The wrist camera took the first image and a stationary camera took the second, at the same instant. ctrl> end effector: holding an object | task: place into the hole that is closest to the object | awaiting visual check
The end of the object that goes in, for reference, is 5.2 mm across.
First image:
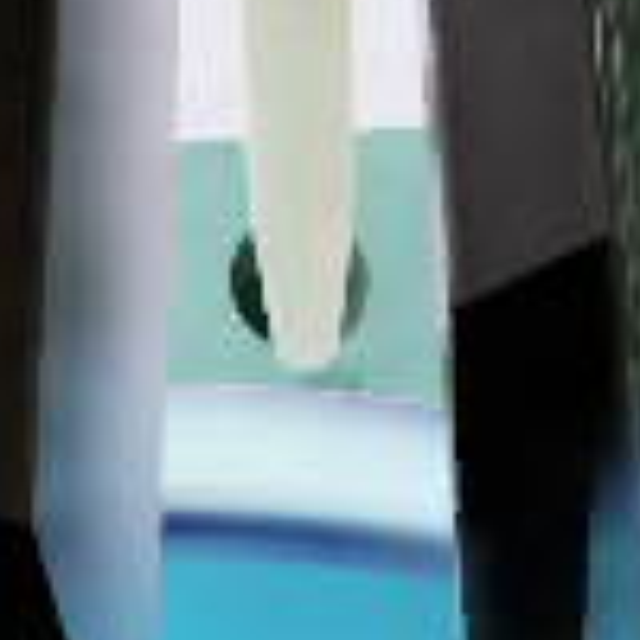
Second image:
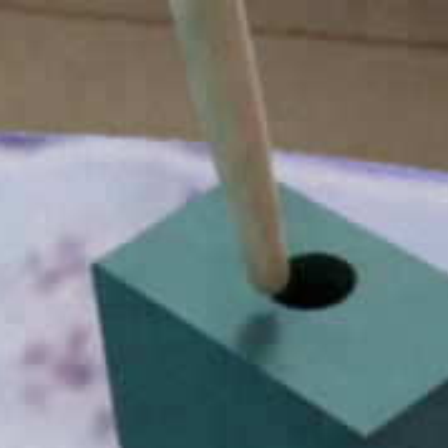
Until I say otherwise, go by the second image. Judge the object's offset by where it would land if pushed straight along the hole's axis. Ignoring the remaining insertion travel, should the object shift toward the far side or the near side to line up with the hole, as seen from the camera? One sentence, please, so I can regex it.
It should shift toward the far side.
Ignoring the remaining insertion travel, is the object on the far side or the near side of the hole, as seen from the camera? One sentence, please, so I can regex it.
It is on the near side.
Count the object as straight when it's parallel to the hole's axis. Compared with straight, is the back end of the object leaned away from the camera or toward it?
Away from the camera
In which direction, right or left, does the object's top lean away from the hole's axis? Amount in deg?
left, 7°
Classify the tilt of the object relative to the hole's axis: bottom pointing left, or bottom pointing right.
right
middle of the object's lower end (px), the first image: x=306, y=343
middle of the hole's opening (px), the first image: x=300, y=280
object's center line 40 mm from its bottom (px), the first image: x=297, y=65
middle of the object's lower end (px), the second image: x=271, y=285
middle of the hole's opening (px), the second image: x=311, y=281
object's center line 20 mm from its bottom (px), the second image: x=227, y=96
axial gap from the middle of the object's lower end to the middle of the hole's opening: 2 mm
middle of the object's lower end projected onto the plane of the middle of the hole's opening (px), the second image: x=272, y=303
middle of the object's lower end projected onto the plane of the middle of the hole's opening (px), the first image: x=303, y=359
